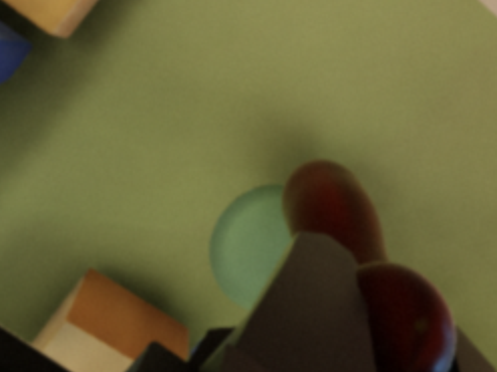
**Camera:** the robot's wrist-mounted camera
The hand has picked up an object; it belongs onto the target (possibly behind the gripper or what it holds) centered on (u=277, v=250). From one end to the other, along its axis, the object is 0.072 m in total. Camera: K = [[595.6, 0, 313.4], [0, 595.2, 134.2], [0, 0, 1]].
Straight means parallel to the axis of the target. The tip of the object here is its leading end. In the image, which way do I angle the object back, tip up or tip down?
Tip down
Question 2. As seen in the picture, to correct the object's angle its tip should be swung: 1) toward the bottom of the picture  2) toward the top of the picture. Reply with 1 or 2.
1
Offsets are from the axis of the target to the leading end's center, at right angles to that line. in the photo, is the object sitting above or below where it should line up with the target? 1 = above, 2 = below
1
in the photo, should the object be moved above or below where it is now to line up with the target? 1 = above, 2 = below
2
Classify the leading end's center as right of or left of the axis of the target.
right
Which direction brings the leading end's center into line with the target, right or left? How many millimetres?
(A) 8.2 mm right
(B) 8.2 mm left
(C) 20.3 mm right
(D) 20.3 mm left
B
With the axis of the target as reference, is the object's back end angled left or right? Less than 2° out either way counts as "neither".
left
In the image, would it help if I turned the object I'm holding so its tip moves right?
No
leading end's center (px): (318,193)
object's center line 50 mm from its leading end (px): (366,289)
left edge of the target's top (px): (209,254)
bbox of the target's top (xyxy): [209, 184, 342, 314]
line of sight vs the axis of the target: 20°
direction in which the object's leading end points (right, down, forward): [-0.14, -0.20, 0.97]
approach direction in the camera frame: [-0.20, -0.12, 0.97]
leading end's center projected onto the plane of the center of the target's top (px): (309,183)
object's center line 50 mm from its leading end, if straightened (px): (387,264)
